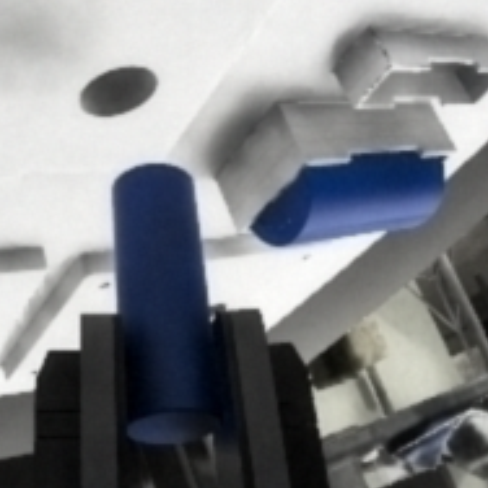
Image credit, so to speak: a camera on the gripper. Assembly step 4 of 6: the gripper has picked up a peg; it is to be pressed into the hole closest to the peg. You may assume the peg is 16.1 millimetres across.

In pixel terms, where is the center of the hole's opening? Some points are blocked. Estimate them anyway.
[118, 92]
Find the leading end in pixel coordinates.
[152, 187]
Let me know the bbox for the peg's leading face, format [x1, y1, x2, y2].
[111, 161, 194, 212]
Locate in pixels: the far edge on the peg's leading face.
[159, 211]
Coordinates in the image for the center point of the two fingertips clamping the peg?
[168, 373]
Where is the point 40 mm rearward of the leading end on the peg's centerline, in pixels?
[169, 378]
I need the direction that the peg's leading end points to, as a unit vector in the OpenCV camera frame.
[-0.07, -0.71, 0.70]
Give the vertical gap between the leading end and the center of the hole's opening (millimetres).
23 mm
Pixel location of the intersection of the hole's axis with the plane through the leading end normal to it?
[152, 187]
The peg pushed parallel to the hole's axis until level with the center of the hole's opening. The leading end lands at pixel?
[118, 93]
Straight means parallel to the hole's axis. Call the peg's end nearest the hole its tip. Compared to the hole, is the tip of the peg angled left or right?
Right.
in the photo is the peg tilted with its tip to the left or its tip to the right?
right
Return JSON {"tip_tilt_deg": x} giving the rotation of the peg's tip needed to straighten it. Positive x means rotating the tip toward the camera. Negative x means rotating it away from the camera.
{"tip_tilt_deg": 12}
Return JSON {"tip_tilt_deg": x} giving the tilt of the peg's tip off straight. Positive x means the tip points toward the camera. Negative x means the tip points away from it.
{"tip_tilt_deg": -12}
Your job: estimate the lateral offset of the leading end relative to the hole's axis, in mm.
0 mm
